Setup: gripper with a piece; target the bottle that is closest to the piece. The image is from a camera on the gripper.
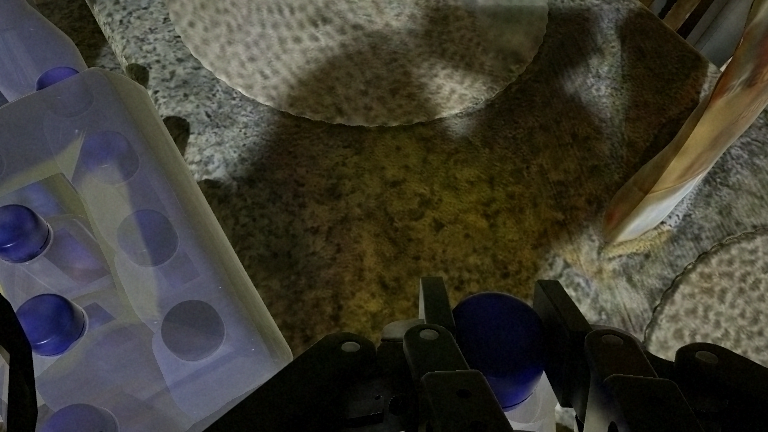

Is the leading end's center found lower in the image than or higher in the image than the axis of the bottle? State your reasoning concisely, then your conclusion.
Leading end at (488, 363), bottle at (520, 379)
Gap along the axis ≈ 5.1 mm
Pushed straight on, it lands at (484, 367)
Its miss has a component of 11.3 px toward the top of the picture
Scale that way ≈ 3.23 px/mm
Offset = 11.3 / 3.23 = 3.5 mm
Answer: Higher

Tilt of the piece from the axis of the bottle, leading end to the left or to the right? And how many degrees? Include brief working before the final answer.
Leading end at (488, 363)
20 mm back along its center line: (498, 332)
If it were straight, that would be at (507, 347)
The difference has a component of 7.2 px to the left
At about 3.5 px/mm, that's 7.2 / 3.5 = 2.1 mm
Its rear end leans asin(2.1 / 20) = 6° that way, so its leading end points to the right
Answer: Right, 6°

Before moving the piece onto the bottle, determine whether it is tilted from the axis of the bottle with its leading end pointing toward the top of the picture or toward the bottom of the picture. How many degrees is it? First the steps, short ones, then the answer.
Leading end at (488, 363)
20 mm back along its center line: (498, 332)
If it were straight, that would be at (507, 347)
The difference has a component of 16.3 px toward the top of the picture
At about 3.58 px/mm, that's 16.3 / 3.58 = 4.6 mm
Its rear end leans asin(4.6 / 20) = 13° that way, so its leading end points toward the bottom of the picture
Answer: Down, 13°

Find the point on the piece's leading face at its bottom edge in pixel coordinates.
(495, 413)

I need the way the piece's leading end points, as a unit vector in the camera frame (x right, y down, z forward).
[0.01, 0.67, 0.75]

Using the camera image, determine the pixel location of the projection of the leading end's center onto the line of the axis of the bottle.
(525, 376)
